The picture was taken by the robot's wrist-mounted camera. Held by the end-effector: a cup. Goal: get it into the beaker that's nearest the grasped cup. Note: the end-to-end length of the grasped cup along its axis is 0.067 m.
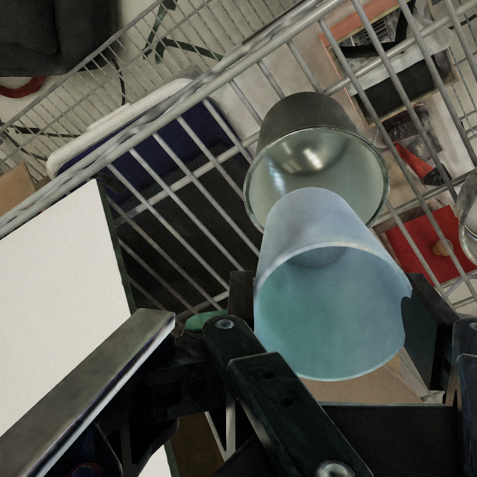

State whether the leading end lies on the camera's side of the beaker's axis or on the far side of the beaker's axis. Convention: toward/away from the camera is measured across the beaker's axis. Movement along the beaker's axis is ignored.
Camera's side

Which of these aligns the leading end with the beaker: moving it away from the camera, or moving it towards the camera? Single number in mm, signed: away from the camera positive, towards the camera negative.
8.7

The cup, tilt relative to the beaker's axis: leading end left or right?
Left

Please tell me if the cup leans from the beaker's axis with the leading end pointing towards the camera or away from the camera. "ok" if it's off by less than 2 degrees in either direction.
Away

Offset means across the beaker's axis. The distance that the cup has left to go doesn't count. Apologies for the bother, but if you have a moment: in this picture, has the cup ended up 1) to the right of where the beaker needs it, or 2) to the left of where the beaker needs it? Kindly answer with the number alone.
2

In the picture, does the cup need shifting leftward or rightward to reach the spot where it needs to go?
It needs shifting rightward.
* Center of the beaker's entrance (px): (315, 194)
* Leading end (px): (309, 228)
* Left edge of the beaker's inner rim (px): (247, 206)
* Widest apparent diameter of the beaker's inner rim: 142 px
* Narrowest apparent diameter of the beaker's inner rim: 117 px
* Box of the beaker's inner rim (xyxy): [246, 130, 386, 248]
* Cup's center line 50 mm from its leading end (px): (325, 286)
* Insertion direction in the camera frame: [0.02, -0.62, 0.79]
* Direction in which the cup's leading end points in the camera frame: [0.03, -0.42, 0.91]
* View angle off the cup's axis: 25 degrees
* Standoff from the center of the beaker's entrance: 39.1 mm
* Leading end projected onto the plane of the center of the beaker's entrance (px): (302, 182)
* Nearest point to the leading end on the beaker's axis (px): (324, 241)
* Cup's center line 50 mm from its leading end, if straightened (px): (322, 311)
